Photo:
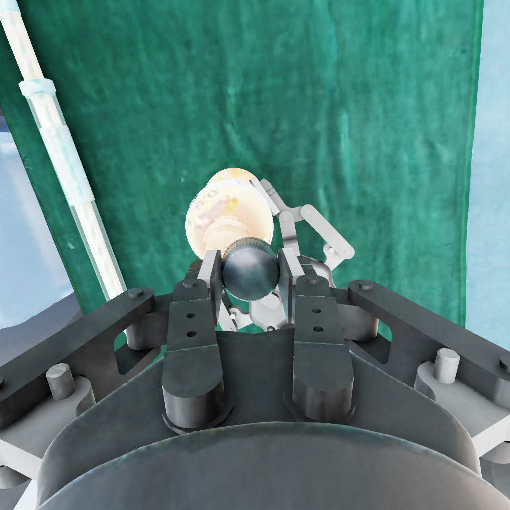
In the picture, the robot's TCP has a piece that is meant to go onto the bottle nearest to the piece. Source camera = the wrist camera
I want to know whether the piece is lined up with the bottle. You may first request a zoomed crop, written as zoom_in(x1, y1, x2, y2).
zoom_in(200, 210, 340, 350)
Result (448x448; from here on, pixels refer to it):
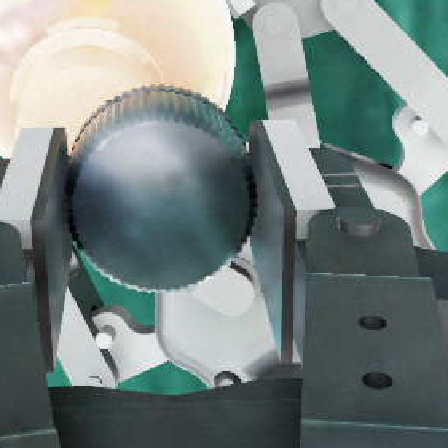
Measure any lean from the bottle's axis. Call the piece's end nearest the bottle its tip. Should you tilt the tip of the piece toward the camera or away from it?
toward
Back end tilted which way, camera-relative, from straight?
Toward the camera.
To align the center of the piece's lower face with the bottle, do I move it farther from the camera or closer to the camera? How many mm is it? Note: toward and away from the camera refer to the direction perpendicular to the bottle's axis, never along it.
Closer, 0.1 mm
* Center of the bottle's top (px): (84, 132)
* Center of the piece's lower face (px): (158, 173)
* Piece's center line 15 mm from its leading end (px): (161, 202)
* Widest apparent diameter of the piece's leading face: 182 px
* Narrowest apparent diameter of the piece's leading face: 173 px
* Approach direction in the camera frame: [-0.03, -0.34, 0.94]
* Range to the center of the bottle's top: 18.7 cm
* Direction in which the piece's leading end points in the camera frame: [-0.04, -0.27, 0.96]
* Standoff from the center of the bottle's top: 18.3 mm
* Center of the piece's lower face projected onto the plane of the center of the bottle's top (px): (156, 136)
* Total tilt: 4°
